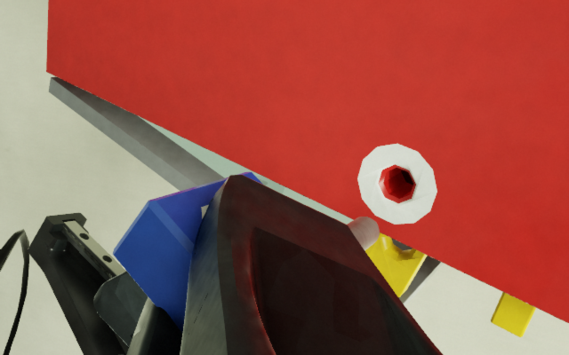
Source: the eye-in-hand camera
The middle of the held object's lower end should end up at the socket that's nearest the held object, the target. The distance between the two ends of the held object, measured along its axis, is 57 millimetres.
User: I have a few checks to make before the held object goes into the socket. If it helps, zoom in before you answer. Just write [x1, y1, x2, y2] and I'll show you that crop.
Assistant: [350, 140, 510, 300]
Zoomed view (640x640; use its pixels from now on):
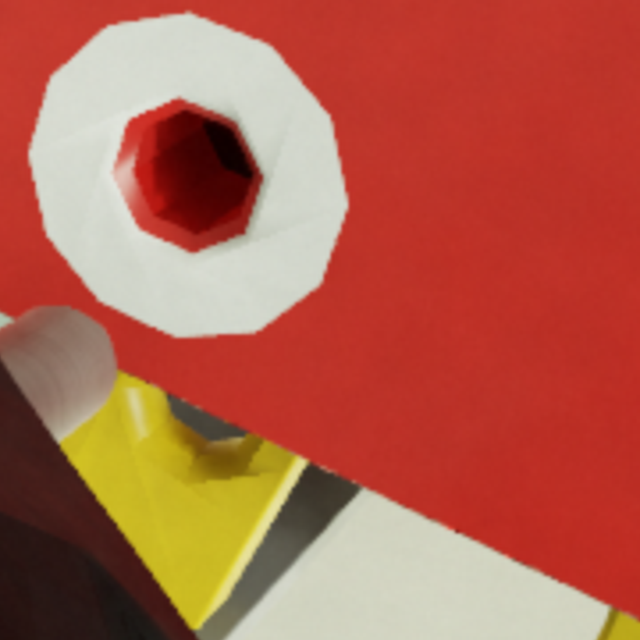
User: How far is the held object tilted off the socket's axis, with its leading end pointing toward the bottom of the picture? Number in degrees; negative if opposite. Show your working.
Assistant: Leading end at [91, 340]
10 mm back along its center line: [23, 389]
If it were straight, that would be at [2, 406]
The difference has a component of 21.2 px toward the top of the picture
At about 19.3 px/mm, that's 21.2 / 19.3 = 1.1 mm
Its tail end leans asin(1.1 / 10) = 6° that way, so its leading end points toward the bottom of the picture
Answer: 6
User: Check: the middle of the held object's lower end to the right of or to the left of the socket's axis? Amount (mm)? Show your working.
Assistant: Leading end at [91, 340], socket at [182, 178]
Gap along the axis ≈ 24.5 mm
Pushed straight in, it lands at [265, 211]
Its miss has a component of 85.4 px to the right
Scale that way ≈ 15.94 px/mm
Offset = 85.4 / 15.94 = 5.4 mm
Answer: Right, 5.4 mm
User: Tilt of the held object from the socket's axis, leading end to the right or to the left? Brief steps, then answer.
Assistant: Leading end at [91, 340]
10 mm back along its center line: [23, 389]
If it were straight, that would be at [2, 406]
The difference has a component of 19.3 px to the right
At about 19.36 px/mm, that's 19.3 / 19.36 = 1.0 mm
Its tail end leans asin(1.0 / 10) = 6° that way, so its leading end points to the left
Answer: Left
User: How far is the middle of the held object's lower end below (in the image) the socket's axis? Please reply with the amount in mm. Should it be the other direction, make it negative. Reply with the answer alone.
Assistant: 1.1
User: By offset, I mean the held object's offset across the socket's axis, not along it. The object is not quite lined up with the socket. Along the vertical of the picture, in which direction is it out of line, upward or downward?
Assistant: Downward
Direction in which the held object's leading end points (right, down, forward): [0.46, -0.16, 0.87]
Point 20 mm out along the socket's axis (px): [36, 275]
